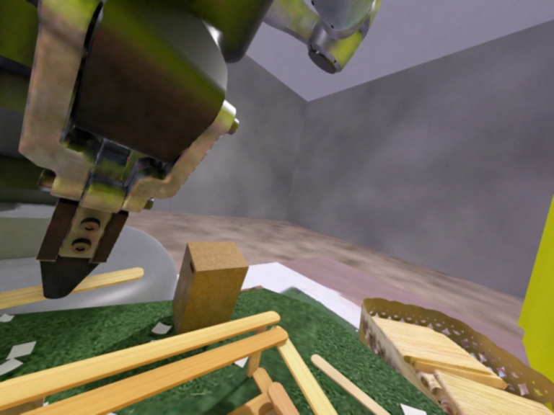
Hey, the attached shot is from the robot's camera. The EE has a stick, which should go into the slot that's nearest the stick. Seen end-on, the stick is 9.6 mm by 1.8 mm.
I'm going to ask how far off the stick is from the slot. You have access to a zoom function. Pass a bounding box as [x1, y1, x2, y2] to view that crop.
[40, 170, 230, 360]
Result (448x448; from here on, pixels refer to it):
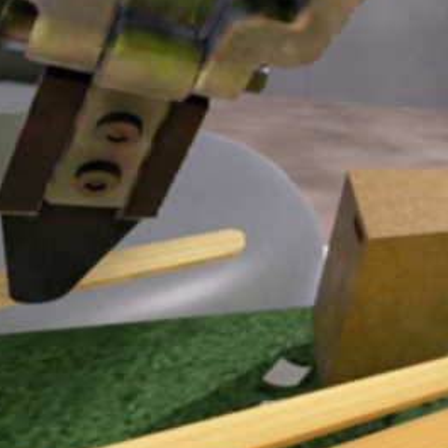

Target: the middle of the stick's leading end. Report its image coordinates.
(244, 240)

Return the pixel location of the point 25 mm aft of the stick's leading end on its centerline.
(107, 267)

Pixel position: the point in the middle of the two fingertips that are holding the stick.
(37, 289)

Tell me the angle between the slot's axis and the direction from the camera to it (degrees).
75°

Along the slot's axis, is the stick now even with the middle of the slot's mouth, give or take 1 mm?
No

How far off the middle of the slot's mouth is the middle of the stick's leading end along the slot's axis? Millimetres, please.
27 mm

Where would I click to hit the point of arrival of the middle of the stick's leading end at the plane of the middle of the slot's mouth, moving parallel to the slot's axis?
(355, 231)

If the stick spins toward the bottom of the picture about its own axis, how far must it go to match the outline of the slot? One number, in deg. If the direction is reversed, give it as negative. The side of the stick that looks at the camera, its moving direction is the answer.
2

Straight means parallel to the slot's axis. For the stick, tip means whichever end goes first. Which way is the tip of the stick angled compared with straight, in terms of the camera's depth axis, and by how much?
Toward the camera, 8°

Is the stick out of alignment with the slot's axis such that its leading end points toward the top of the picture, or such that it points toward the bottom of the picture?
Up

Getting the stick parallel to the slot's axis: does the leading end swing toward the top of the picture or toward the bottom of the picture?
Down

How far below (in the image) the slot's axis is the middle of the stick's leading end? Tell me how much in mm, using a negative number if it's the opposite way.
1

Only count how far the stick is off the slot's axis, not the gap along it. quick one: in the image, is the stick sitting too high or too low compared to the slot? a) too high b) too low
b

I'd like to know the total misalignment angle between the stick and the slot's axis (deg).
11°
